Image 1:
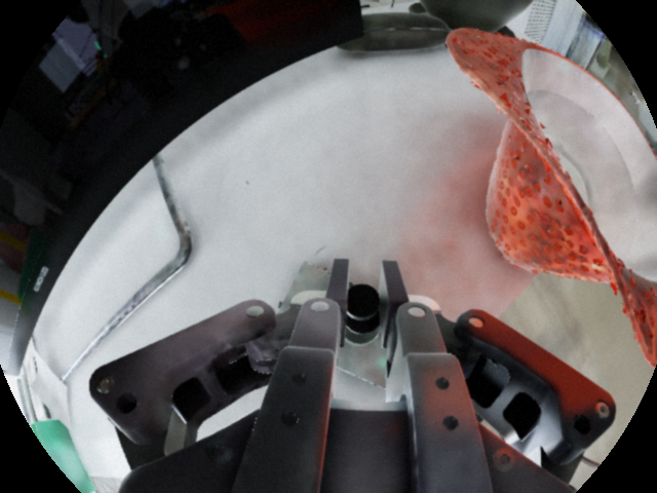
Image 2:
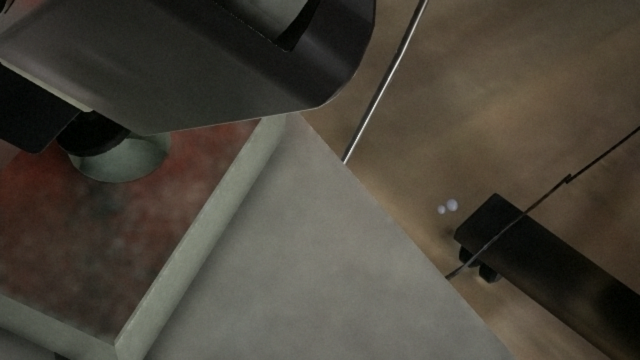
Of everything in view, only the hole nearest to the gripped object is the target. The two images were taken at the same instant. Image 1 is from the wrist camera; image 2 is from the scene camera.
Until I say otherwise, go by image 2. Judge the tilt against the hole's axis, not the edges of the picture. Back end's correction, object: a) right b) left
a
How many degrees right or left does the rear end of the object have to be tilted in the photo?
18° right.
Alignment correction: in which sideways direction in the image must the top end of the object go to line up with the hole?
Right
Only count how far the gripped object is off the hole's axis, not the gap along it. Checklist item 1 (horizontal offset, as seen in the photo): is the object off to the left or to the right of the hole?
Left
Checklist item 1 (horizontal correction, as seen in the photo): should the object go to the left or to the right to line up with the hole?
Right
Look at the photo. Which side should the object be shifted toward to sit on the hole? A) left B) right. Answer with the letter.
B
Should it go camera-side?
Yes.
